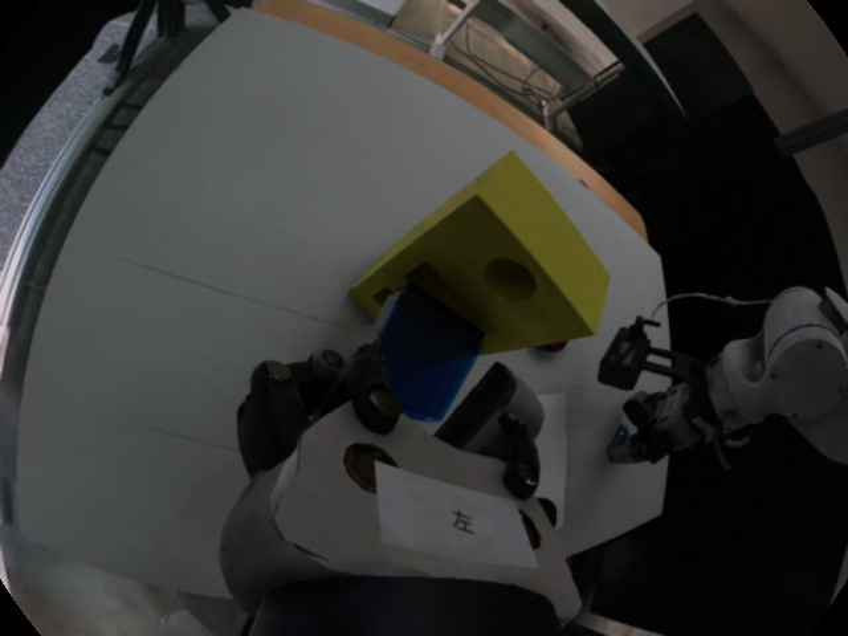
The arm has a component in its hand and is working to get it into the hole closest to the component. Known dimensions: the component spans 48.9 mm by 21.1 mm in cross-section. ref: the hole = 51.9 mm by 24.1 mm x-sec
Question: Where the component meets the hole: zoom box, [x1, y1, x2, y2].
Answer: [300, 170, 550, 420]
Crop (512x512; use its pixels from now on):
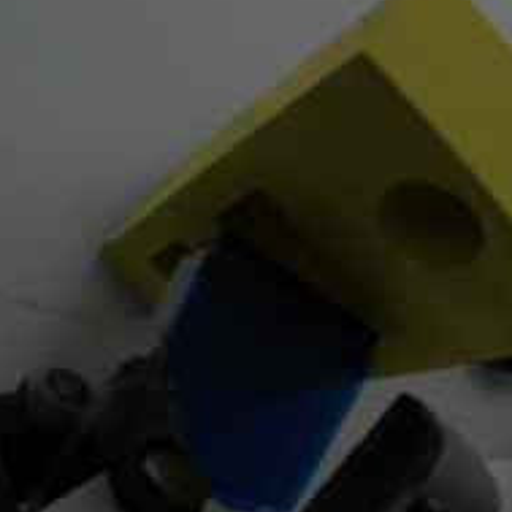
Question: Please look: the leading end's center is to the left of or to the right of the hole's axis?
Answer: Left
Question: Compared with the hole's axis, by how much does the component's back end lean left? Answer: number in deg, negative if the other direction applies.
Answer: -5
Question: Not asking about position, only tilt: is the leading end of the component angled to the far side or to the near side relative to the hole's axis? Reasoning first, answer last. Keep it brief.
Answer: If it were straight, the component would be seen about 59° from end-on
It's seen about 71° from end-on
Its back end leans 71 - 59 = 12° to the far side, so its leading end points to the near side
Answer: Near side
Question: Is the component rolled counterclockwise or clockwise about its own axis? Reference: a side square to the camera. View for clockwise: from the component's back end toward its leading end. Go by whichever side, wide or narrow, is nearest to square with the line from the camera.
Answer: Clockwise
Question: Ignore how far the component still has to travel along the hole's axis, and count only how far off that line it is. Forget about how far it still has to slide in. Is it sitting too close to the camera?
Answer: Yes
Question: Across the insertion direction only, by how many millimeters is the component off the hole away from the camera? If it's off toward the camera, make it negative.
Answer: -3.0 mm
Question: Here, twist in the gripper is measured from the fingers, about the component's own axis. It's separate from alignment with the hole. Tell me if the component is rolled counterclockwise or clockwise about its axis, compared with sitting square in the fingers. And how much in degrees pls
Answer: Clockwise, 8°
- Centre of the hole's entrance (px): [307, 274]
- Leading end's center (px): [291, 284]
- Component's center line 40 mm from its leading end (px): [215, 432]
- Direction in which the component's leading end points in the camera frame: [0.45, -0.85, 0.28]
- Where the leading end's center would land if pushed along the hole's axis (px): [304, 264]
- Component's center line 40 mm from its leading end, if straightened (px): [205, 417]
